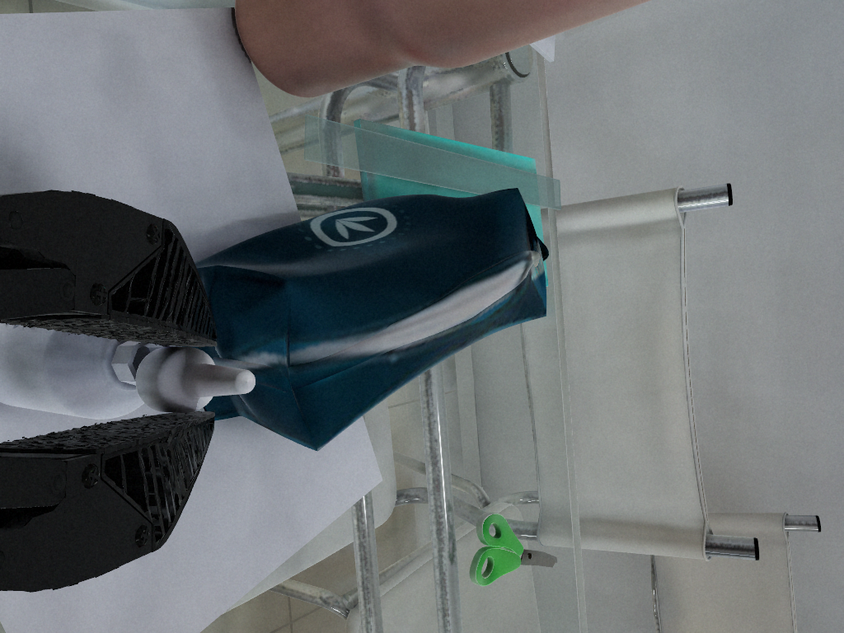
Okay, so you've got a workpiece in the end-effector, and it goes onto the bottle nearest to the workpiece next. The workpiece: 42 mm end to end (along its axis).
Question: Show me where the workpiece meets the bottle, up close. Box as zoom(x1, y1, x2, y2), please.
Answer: zoom(60, 300, 260, 500)
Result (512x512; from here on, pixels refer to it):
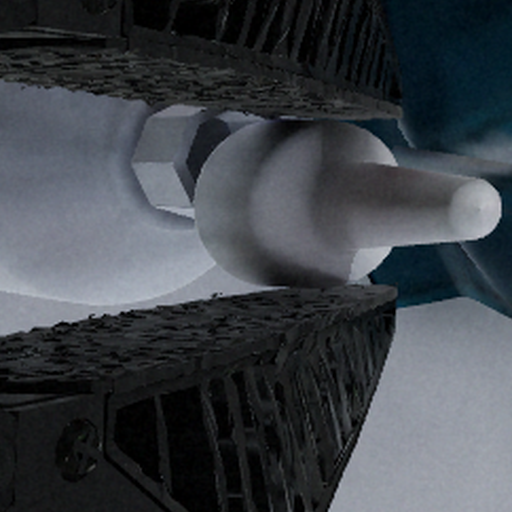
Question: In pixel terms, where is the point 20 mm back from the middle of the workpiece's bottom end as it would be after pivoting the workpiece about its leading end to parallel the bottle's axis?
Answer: [359, 206]
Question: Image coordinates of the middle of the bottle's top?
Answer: [236, 158]
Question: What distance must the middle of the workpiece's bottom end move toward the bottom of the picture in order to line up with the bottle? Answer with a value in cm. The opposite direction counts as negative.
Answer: -0.49
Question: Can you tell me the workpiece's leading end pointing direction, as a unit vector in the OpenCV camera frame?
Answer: [-0.75, 0.05, 0.66]
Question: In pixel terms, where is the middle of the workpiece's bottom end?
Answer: [271, 202]
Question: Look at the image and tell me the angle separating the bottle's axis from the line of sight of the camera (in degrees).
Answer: 25.3
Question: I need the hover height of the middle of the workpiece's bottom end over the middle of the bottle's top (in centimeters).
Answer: 0.36
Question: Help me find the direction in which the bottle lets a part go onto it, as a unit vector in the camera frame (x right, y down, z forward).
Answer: [-0.74, 0.04, 0.67]
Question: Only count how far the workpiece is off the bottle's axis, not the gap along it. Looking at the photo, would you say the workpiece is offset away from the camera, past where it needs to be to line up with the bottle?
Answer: Yes
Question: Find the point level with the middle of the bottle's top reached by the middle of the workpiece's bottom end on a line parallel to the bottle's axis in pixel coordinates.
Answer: [257, 201]
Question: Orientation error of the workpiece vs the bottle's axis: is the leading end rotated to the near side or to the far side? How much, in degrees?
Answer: 0.8° to the near side
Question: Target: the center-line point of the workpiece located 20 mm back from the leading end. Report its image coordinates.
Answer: [362, 205]
